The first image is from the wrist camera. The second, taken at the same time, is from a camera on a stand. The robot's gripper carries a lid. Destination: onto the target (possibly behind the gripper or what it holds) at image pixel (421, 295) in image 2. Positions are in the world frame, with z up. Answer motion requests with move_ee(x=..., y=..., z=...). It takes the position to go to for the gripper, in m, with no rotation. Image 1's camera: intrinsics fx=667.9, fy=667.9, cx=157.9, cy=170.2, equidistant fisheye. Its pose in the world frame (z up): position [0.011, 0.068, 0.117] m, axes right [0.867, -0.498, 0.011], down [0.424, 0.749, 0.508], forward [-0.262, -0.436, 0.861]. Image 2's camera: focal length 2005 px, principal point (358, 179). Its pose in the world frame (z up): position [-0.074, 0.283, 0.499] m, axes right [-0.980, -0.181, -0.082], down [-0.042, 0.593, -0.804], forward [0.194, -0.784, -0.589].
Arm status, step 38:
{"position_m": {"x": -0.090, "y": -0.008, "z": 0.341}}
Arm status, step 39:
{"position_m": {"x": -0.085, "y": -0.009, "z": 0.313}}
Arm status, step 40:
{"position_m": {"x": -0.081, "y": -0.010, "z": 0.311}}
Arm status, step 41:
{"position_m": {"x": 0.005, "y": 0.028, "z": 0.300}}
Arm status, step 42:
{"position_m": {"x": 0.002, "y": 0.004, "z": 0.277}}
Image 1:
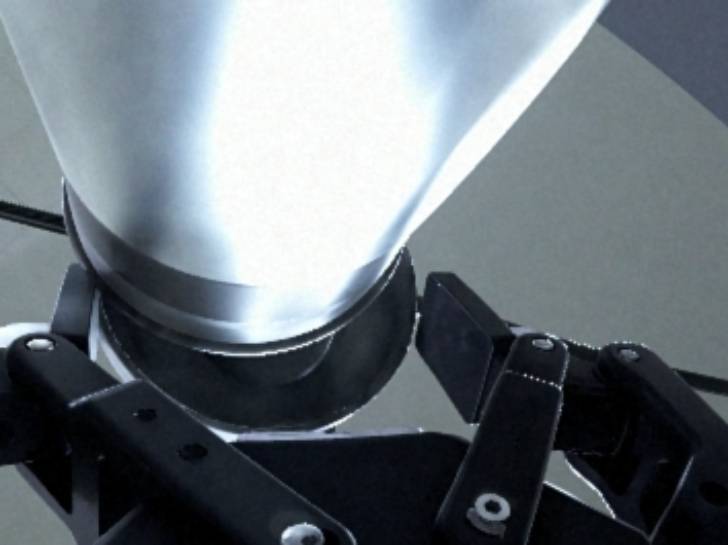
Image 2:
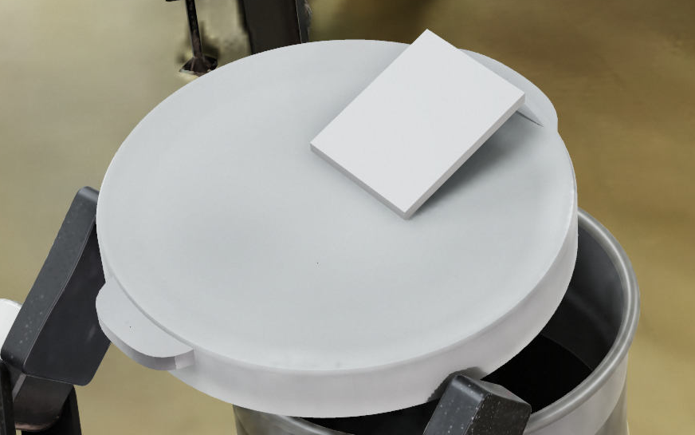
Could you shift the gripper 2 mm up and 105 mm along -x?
move_ee(x=-0.103, y=0.004, z=0.279)
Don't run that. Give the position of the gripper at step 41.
{"x": 0.005, "y": 0.028, "z": 0.300}
